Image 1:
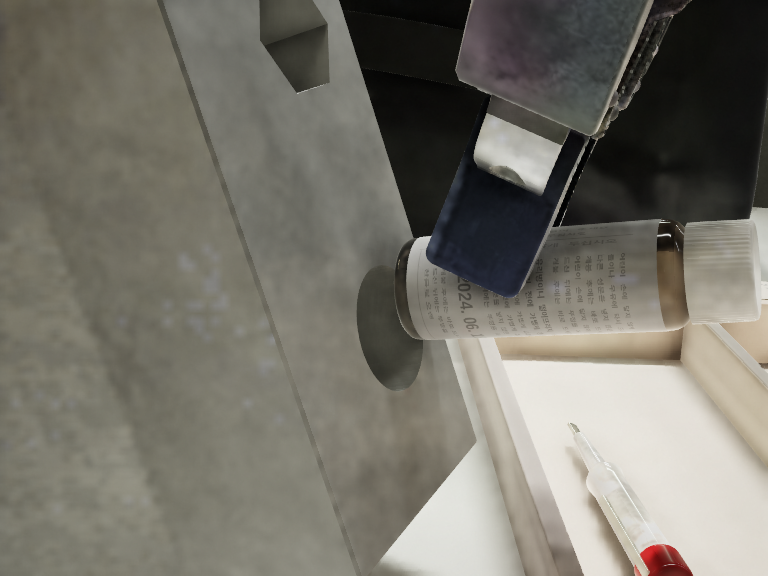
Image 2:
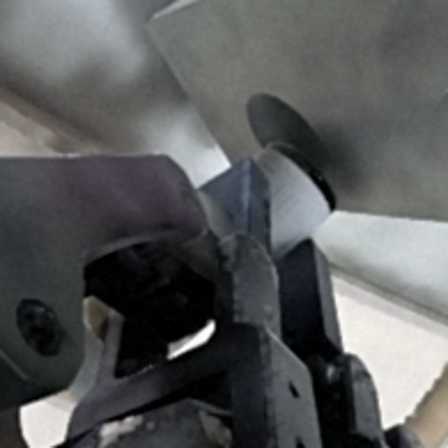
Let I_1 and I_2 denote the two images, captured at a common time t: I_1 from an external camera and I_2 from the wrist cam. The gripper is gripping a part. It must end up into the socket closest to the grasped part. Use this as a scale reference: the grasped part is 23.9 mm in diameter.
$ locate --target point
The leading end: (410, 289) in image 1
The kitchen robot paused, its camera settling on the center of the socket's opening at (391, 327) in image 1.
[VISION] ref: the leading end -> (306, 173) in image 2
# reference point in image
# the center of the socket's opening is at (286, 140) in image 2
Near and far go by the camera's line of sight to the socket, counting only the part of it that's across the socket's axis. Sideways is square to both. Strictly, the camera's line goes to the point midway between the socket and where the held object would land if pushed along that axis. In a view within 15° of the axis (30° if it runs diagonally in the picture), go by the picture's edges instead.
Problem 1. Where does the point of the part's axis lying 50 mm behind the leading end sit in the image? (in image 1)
(626, 276)

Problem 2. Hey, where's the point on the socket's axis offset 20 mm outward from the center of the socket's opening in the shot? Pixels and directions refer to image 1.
(468, 314)

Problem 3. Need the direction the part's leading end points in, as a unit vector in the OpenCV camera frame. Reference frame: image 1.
[-0.92, 0.05, 0.39]

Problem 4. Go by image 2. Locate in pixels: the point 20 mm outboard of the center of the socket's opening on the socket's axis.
(230, 187)

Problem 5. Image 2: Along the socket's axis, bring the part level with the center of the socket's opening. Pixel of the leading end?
(315, 165)

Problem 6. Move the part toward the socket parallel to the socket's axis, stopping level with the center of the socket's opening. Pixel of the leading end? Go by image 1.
(398, 291)

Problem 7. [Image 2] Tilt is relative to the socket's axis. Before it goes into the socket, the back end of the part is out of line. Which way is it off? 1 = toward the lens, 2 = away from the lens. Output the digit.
2

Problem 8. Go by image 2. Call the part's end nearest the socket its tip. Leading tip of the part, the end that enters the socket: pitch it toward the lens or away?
Away

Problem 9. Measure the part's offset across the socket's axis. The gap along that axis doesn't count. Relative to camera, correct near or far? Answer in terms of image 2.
Far

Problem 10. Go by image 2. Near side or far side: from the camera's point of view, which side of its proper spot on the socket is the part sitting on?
Near side
